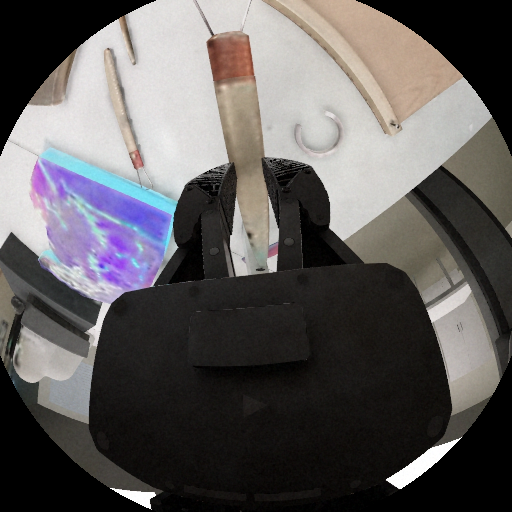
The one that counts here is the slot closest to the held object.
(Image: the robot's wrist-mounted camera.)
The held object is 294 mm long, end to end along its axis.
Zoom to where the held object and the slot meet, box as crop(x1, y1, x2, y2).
crop(200, 210, 300, 310)
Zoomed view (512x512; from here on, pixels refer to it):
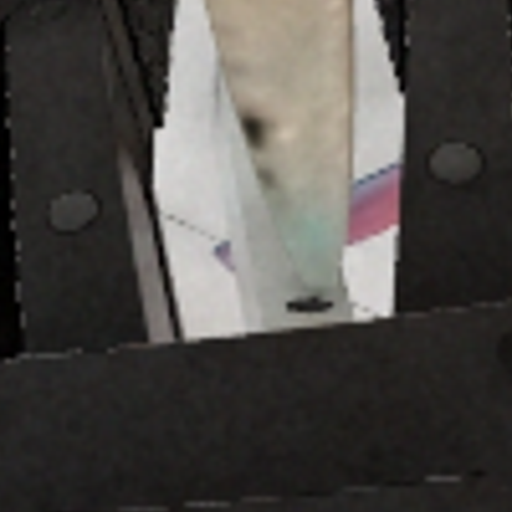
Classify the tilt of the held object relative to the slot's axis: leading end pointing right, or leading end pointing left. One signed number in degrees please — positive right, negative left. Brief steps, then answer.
Leading end at (322, 294)
50 mm back along its center line: (303, 155)
If it were straight, that would be at (345, 153)
The difference has a component of 41.9 px left
At about 4.68 px/mm, that's 41.9 / 4.68 = 9.0 mm
Its rear end leans asin(9.0 / 50) = 10° that way, so its leading end points right
Answer: 10
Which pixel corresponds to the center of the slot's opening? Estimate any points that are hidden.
(309, 305)
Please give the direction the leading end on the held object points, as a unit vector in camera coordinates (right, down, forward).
[0.11, 0.64, 0.76]
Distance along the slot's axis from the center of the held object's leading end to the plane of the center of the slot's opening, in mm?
2.4 mm
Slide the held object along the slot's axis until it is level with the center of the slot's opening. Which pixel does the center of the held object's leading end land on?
(321, 300)
